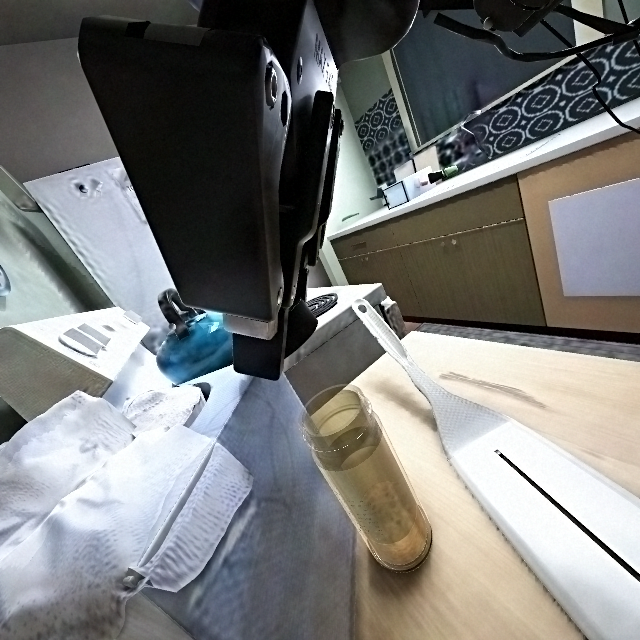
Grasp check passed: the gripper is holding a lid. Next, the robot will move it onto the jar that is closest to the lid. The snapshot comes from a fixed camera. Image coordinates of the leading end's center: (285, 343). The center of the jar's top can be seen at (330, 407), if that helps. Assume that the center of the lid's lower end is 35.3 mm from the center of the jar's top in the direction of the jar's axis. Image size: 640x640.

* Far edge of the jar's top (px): (320, 391)
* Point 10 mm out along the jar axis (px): (321, 392)
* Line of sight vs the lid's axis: 74°
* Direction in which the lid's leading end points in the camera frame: [0.55, 0.78, 0.28]
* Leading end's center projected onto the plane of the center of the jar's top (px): (314, 394)

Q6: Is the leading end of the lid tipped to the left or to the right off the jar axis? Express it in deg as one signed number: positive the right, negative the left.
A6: 8

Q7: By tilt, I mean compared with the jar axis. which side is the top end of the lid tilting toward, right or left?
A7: left

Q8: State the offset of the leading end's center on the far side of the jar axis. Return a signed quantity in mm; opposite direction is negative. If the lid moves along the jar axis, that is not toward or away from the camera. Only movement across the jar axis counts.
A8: 18

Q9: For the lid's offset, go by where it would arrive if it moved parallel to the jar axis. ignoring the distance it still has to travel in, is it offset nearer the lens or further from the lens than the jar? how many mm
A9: further from the lens, 18 mm
